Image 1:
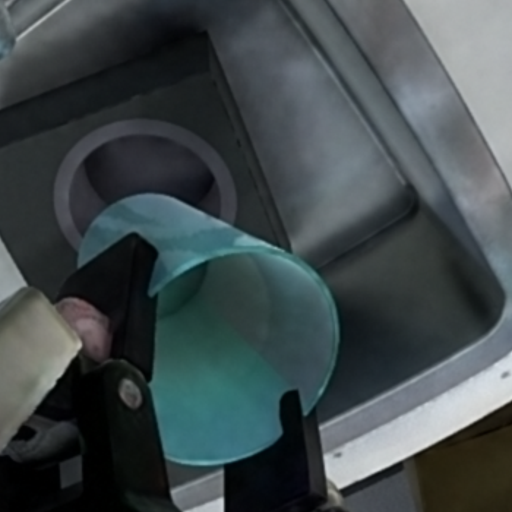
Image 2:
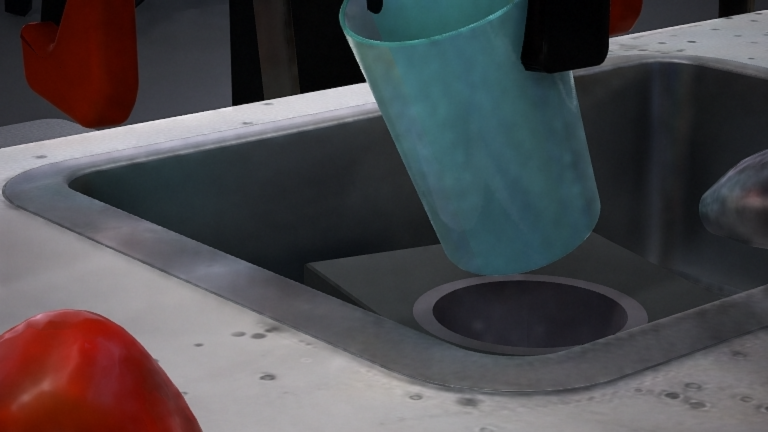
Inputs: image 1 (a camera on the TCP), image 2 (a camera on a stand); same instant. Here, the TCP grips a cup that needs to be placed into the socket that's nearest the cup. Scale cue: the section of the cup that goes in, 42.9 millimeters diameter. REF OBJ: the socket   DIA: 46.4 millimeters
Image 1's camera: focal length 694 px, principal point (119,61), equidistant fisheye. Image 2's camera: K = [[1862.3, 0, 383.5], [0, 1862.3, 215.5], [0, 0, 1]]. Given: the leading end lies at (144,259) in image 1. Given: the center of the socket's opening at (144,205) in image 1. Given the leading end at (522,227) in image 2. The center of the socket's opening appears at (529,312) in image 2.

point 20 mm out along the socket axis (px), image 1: (139,241)
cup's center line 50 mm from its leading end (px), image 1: (208,331)
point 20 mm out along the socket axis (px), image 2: (532,230)
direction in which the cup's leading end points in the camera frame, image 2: [0.31, 0.79, 0.52]
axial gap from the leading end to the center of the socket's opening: 18.8 mm
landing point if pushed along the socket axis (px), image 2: (520,302)
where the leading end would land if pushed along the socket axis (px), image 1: (149,225)
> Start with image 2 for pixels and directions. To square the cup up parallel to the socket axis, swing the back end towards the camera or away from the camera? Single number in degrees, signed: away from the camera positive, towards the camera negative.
18
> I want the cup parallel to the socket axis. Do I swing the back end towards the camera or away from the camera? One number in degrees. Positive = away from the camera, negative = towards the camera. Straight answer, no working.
18
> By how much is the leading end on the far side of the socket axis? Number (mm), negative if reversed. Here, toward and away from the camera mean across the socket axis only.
6.6
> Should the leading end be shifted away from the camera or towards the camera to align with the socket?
towards
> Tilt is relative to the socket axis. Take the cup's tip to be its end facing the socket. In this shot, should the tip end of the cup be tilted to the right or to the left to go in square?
It should be tilted to the left.
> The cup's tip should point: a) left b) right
a
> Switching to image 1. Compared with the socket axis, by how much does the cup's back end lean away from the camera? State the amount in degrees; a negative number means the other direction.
-17
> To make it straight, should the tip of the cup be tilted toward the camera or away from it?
The tip should be tilted 17° toward the camera.
